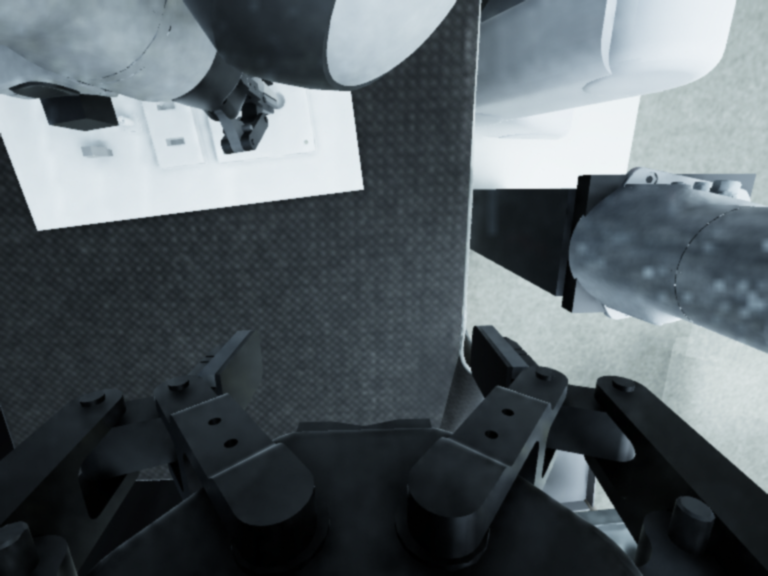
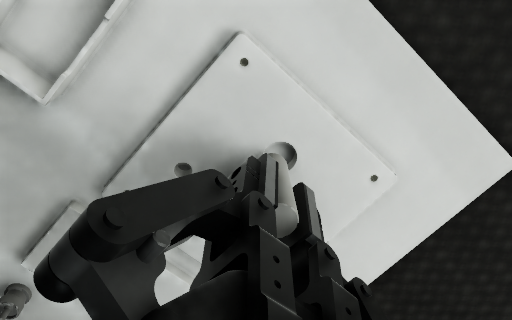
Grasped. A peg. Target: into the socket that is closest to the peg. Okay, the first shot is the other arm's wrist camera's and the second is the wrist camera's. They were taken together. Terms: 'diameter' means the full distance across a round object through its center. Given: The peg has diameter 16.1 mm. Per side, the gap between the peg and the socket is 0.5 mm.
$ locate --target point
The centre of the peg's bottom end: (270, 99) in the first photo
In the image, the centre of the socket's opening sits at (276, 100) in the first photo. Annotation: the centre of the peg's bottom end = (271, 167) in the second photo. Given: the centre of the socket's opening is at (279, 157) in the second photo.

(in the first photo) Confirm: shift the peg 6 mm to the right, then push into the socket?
Yes. It's already straight, so go ahead.
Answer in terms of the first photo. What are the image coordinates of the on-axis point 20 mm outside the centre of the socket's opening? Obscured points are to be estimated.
(271, 95)
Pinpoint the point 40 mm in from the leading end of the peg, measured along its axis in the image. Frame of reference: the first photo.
(259, 88)
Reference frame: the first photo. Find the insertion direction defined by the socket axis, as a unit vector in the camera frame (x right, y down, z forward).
[-0.05, -0.26, 0.96]
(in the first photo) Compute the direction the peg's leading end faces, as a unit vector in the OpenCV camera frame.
[-0.04, -0.25, 0.97]
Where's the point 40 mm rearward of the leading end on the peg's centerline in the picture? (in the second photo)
(277, 209)
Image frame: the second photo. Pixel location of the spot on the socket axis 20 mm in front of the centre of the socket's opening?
(283, 175)
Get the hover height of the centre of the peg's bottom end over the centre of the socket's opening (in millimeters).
3 mm
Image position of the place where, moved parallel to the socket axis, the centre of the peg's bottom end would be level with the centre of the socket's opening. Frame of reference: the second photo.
(270, 164)
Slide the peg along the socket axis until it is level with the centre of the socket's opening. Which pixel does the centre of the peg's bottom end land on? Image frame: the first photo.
(271, 100)
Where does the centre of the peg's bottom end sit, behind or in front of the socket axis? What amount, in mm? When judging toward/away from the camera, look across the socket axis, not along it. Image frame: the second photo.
behind, 3 mm
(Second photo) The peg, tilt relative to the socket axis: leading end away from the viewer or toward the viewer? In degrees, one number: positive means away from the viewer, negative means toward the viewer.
0
